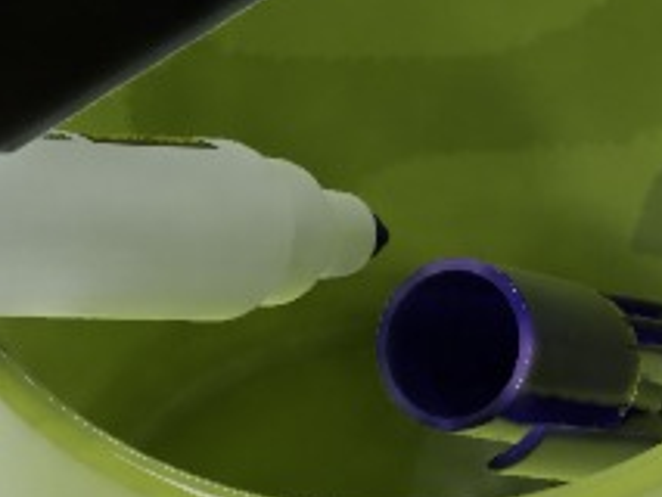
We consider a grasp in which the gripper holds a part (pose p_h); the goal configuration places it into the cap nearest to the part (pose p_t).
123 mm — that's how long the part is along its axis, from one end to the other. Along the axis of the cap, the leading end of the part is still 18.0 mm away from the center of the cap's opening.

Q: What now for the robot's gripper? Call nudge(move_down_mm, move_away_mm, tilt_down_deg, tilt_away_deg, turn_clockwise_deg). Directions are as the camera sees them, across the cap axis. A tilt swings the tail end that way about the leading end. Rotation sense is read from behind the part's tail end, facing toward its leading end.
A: nudge(8.0, 0.3, -5, -1, 0)
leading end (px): (382, 236)
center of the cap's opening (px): (452, 344)
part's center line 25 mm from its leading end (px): (236, 230)
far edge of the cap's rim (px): (387, 330)
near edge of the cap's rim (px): (518, 357)
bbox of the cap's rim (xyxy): [386, 270, 520, 417]
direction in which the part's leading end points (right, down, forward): [0.48, 0.03, 0.88]
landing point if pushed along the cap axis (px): (473, 256)
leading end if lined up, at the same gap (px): (360, 326)
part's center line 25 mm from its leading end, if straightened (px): (247, 206)
